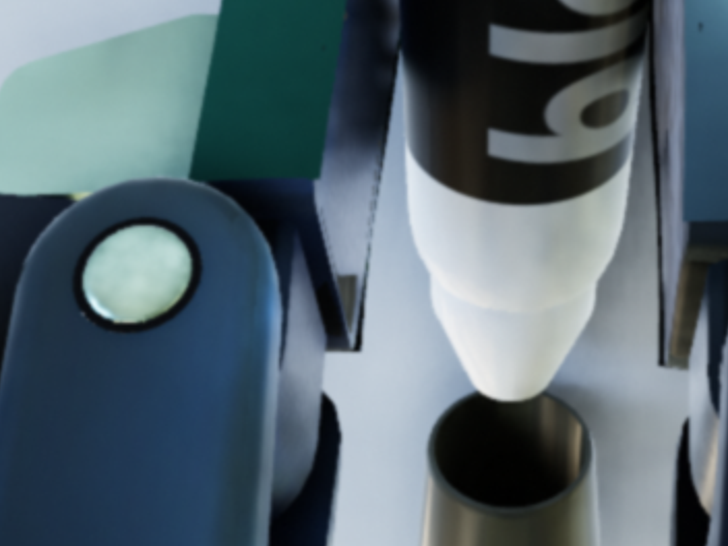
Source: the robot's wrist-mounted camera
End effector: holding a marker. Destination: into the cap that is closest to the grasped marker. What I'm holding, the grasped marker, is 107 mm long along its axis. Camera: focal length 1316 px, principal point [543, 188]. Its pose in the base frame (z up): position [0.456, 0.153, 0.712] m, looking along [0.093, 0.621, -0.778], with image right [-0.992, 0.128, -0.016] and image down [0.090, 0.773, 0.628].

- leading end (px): [510, 367]
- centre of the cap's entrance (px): [510, 446]
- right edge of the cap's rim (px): [586, 446]
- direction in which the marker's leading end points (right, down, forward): [-0.04, 0.75, 0.66]
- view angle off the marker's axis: 40.9 deg
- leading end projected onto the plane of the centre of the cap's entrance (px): [509, 428]
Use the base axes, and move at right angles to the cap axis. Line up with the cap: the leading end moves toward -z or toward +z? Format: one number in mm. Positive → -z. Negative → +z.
-2
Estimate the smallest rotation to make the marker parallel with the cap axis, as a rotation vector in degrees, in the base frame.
[3, 0, 1]
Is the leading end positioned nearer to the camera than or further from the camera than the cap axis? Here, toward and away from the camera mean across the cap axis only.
further
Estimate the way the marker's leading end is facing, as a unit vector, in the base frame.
[0.17, 0.98, -0.04]
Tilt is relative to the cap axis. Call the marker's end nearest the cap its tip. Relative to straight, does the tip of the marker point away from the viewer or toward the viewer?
away
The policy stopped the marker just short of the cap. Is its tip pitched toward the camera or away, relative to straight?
Its tip is pitched away from the camera.
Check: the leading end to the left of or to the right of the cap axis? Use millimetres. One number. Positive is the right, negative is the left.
0
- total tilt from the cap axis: 3.1 deg
